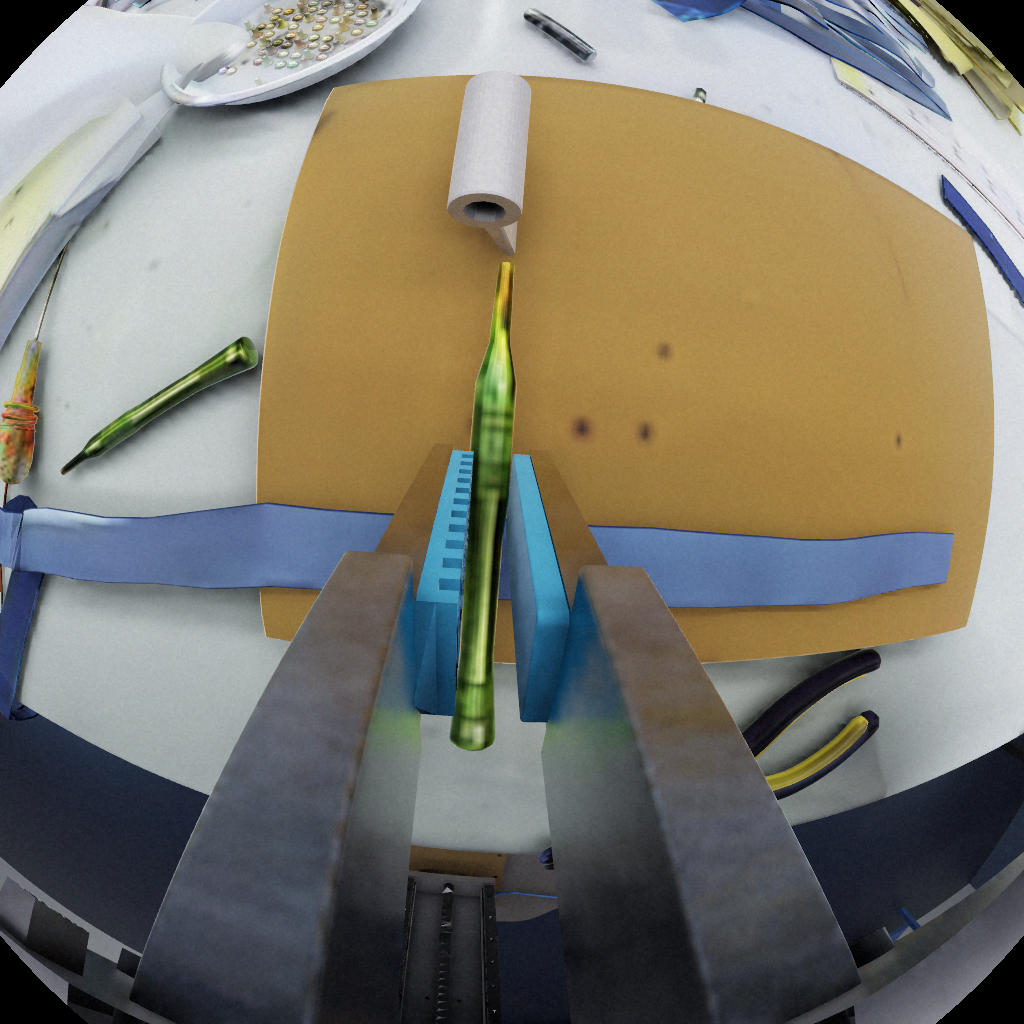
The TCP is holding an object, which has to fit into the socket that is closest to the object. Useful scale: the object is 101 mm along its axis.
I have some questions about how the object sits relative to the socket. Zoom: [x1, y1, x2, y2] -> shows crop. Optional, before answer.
[380, 120, 670, 410]
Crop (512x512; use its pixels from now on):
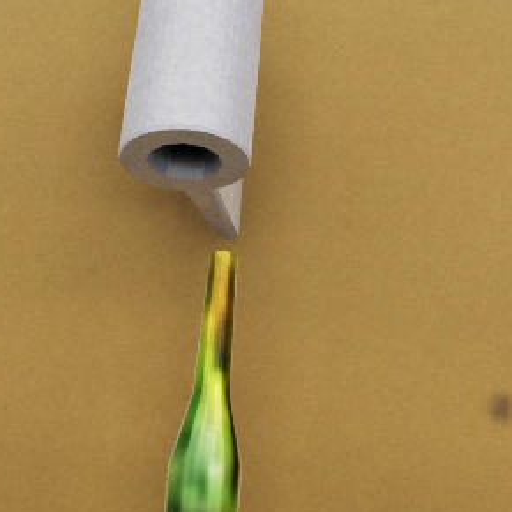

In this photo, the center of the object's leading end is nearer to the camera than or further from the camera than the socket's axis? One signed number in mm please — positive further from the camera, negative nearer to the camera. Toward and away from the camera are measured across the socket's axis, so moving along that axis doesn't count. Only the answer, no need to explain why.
0
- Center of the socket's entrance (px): [184, 162]
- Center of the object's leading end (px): [223, 256]
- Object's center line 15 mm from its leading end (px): [212, 377]
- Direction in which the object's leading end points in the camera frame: [0.08, -0.99, -0.11]
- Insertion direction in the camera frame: [0.07, -0.99, -0.12]
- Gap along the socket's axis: 13 mm
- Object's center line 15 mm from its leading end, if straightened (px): [214, 378]
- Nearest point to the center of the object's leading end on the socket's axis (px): [175, 254]
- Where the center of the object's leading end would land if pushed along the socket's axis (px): [231, 163]
